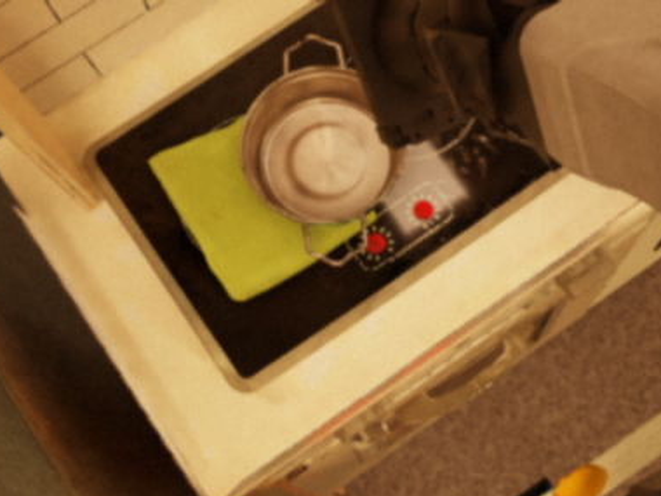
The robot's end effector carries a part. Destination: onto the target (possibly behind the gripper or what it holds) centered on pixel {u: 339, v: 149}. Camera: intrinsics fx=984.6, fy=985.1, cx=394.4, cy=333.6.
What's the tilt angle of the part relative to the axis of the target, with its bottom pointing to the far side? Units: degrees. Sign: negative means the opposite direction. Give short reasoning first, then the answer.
Bottom at (327, 161)
20 mm back along its center line: (324, 149)
If it were straight, that would be at (324, 148)
The difference has a component of 0.4 px to the near side
At about 1.57 px/mm, that's 0.4 / 1.57 = 0.3 mm
Its rear end leans asin(0.3 / 20) = 1° that way, so its bottom points to the far side
=> 1

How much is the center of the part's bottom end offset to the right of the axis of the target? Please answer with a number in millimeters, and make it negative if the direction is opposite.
-8.7

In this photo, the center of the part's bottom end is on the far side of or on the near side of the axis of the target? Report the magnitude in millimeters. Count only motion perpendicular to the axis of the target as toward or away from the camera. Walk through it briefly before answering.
Bottom at (327, 161), target at (339, 149)
Gap along the axis ≈ 17.5 mm
Pushed straight on, it lands at (330, 171)
Its miss has a component of 19.8 px to the near side
Scale that way ≈ 1.48 px/mm
Offset = 19.8 / 1.48 = 13.4 mm
=> Near side, 13.4 mm
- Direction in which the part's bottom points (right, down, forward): [0.03, 0.19, 0.98]
